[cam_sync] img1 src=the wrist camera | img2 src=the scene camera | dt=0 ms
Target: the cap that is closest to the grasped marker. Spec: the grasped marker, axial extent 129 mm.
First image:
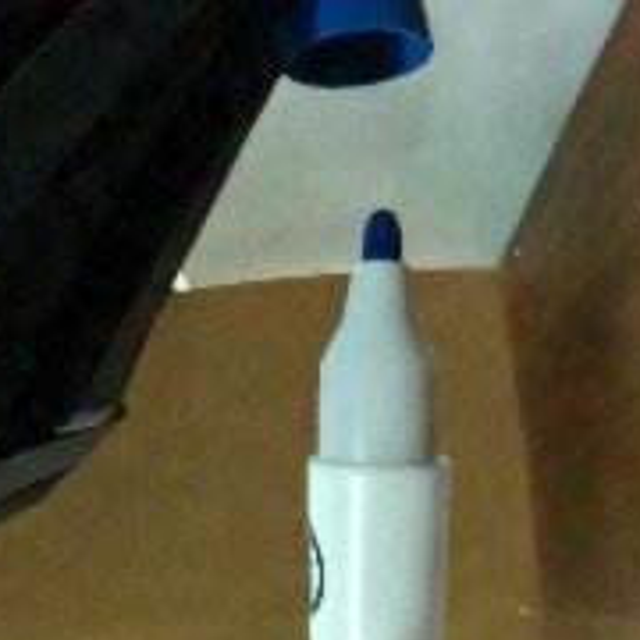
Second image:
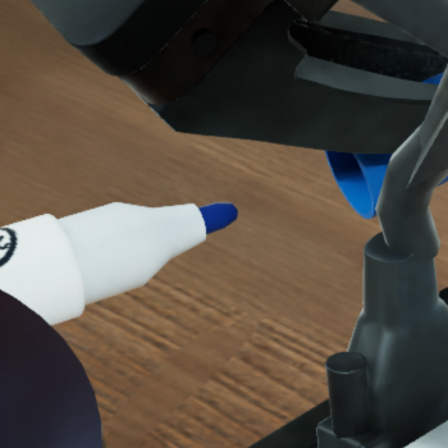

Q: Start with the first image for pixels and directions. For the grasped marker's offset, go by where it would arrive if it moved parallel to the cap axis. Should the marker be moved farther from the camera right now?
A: No
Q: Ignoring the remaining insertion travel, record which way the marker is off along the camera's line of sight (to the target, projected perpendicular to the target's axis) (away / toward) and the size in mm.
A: Away, 3.7 mm
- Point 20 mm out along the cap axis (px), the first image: [387, 227]
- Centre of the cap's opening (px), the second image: [348, 172]
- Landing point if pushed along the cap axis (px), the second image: [336, 163]
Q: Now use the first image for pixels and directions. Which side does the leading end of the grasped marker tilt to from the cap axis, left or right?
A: Right
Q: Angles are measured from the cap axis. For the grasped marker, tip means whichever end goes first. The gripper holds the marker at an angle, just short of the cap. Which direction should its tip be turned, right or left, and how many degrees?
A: Left, 9.2 degrees
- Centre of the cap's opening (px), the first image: [357, 59]
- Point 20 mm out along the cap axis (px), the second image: [229, 229]
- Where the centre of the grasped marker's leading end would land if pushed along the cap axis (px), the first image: [358, 73]
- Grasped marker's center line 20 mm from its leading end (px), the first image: [380, 388]
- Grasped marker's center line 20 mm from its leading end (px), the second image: [112, 249]
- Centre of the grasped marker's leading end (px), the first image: [382, 208]
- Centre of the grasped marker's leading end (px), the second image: [237, 210]
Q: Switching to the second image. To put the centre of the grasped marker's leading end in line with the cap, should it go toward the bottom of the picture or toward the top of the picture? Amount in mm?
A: 2.0 mm down
